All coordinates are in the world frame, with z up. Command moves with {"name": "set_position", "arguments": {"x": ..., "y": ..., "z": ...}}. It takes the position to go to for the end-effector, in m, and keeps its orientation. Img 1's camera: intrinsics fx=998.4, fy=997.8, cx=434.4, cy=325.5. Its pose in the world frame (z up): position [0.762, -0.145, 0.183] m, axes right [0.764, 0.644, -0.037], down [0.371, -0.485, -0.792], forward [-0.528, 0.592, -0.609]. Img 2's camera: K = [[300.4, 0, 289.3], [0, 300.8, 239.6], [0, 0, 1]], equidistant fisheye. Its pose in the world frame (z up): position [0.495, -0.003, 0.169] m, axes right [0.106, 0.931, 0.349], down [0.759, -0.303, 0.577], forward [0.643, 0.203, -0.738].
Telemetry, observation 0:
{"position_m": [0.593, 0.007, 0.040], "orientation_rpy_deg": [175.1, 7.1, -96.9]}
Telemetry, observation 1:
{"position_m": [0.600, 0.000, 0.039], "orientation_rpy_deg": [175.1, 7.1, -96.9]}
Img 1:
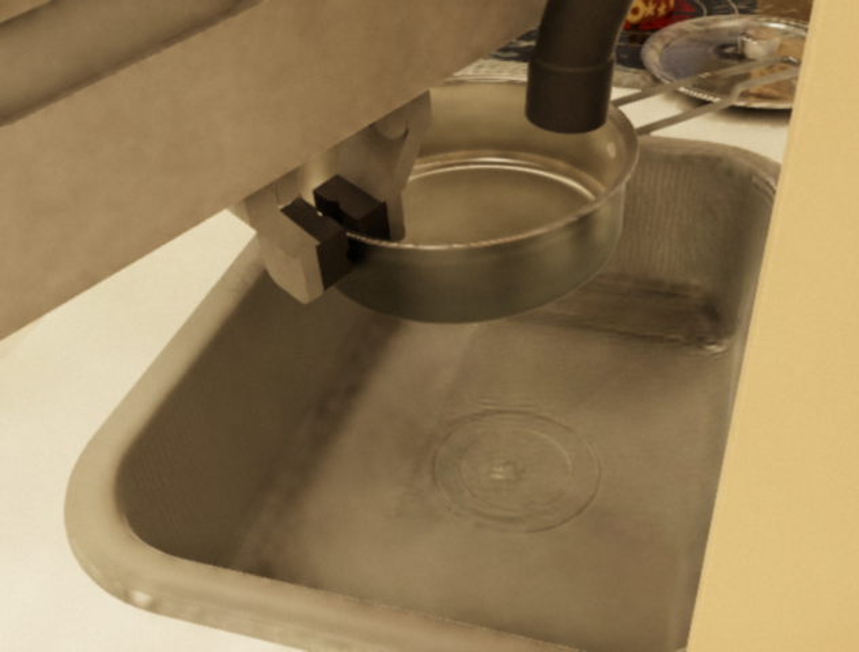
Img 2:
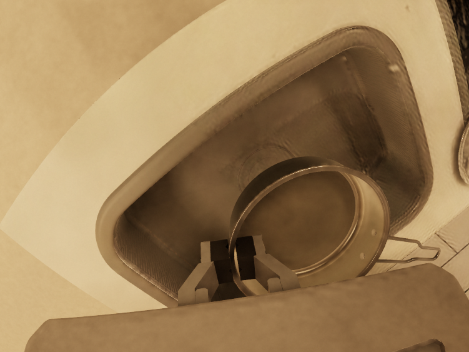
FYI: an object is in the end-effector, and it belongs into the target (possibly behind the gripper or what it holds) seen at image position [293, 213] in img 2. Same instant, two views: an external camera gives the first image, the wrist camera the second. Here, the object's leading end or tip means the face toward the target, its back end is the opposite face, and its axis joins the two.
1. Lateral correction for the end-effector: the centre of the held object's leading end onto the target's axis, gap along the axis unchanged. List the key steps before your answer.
Now at [0.600, 0.000, 0.039]
Move by [0.009, 0.004, 0.000]
x: 0.600 + 0.009 = 0.609
y: 0.000 + 0.004 = 0.004
z: 0.039 + 0.000 = 0.039
Final answer: {"name": "set_position", "arguments": {"x": 0.609, "y": 0.004, "z": 0.039}}
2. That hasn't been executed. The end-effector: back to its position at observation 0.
{"name": "set_position", "arguments": {"x": 0.593, "y": 0.007, "z": 0.040}}
